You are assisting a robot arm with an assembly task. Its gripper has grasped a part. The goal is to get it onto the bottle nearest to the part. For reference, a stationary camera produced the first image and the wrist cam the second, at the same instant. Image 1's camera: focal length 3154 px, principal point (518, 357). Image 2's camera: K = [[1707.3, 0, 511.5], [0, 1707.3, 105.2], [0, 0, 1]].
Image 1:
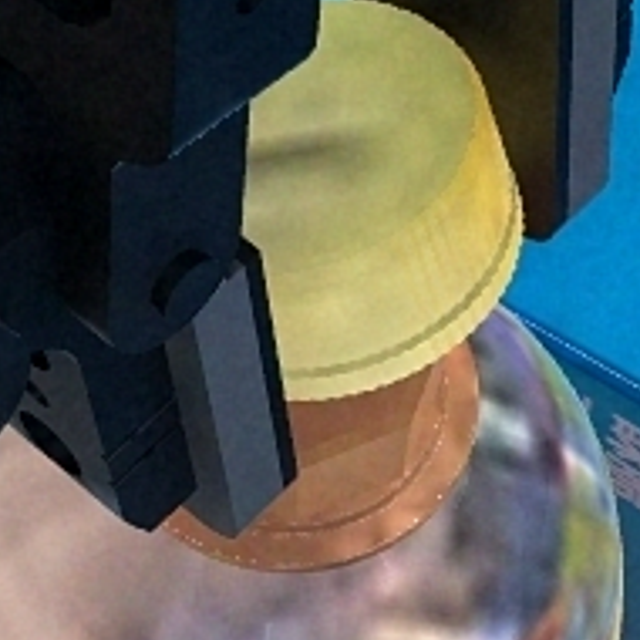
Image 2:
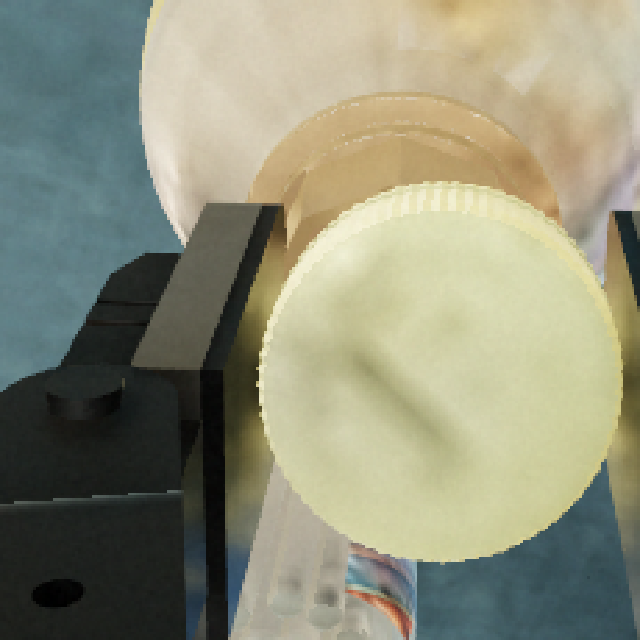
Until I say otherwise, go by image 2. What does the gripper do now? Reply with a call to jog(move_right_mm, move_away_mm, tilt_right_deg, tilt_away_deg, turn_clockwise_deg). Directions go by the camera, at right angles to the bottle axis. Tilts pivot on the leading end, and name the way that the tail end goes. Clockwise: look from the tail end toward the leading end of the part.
jog(-4.0, -0.1, 1, 20, 0)
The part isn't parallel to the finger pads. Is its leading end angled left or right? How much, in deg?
Left, 0.6°
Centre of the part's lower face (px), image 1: (332, 249)
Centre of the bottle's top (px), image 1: (293, 326)
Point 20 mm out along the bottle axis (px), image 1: (302, 204)
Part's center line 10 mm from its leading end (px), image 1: (304, 163)
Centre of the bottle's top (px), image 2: (399, 306)
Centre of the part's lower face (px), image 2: (443, 351)
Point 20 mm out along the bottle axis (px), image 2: (396, 430)
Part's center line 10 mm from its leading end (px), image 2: (443, 377)
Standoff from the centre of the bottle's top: 7.8 mm
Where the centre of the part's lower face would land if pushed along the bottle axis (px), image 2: (442, 306)
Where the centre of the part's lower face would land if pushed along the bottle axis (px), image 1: (328, 295)
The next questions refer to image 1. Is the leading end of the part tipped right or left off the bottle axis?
Right
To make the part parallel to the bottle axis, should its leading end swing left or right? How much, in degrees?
Left, 15.7°
